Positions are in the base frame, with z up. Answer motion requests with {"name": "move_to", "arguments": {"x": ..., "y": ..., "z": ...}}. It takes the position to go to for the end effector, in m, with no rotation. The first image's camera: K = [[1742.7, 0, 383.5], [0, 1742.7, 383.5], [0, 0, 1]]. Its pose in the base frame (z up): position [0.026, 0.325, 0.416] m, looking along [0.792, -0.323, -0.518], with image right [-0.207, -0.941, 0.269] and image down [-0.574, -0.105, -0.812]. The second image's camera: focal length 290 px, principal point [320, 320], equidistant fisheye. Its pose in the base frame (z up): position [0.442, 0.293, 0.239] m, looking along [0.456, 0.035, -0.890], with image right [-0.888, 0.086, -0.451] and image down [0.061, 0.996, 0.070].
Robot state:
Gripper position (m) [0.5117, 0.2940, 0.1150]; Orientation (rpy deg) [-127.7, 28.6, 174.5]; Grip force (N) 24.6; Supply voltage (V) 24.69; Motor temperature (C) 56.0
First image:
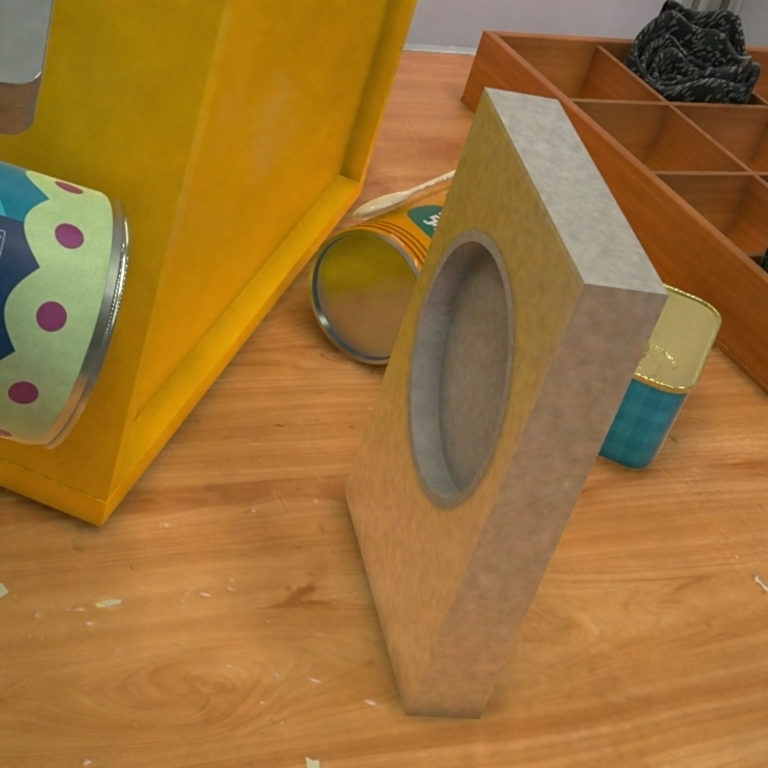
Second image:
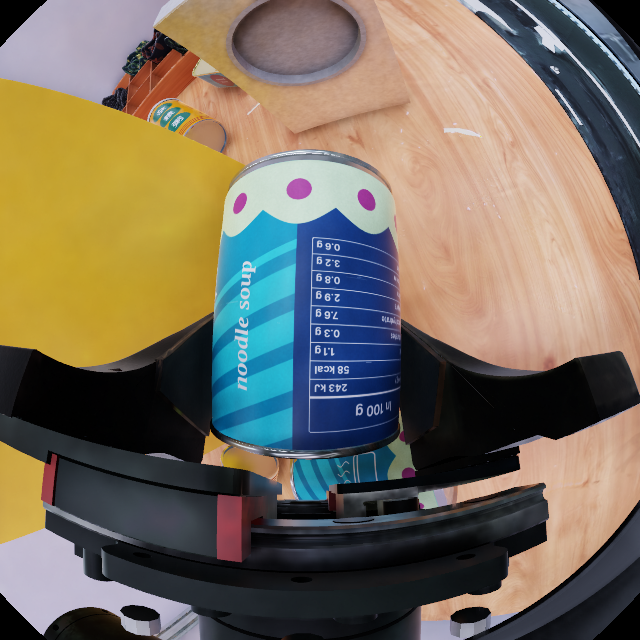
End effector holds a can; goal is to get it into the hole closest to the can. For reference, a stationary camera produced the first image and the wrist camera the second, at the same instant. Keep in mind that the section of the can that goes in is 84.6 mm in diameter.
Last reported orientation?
[-127.7, 28.6, 174.5]

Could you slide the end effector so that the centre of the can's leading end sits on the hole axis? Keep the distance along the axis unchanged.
{"name": "move_to", "arguments": {"x": 0.5120, "y": 0.2940, "z": 0.1144}}
